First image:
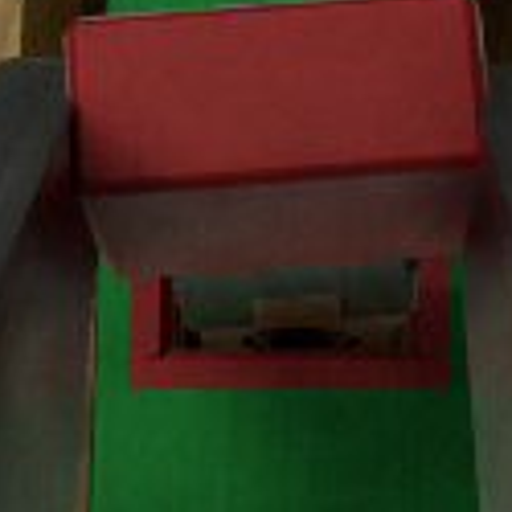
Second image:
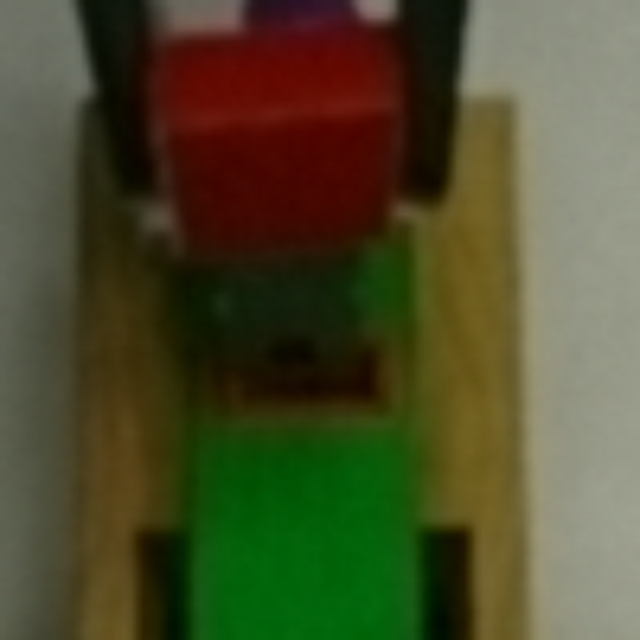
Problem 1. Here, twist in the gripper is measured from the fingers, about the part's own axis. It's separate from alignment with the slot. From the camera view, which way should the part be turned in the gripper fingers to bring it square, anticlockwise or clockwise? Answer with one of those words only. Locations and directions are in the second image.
clockwise
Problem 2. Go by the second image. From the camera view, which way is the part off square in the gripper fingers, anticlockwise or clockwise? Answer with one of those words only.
anticlockwise
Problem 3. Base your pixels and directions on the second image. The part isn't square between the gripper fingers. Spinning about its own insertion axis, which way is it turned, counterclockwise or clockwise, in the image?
counterclockwise
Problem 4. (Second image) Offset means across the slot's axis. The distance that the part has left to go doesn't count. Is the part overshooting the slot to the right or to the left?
left
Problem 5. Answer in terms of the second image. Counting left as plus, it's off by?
0.9 mm
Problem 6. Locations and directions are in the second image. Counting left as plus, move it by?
-0.9 mm
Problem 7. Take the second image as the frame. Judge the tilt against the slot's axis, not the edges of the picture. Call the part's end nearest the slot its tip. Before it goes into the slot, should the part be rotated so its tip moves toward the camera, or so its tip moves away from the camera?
It should be rotated so its tip moves away from the camera.
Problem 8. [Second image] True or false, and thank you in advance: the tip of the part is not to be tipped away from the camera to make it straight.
False
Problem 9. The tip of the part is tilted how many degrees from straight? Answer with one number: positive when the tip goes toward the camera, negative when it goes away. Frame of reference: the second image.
+2°
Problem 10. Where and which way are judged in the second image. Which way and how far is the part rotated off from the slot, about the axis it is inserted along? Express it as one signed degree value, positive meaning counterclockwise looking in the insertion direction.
+5°
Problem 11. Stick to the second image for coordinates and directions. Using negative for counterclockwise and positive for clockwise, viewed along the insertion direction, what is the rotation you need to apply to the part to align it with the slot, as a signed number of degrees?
+5°
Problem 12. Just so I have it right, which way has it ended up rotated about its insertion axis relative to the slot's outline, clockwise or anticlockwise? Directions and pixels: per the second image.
Anticlockwise
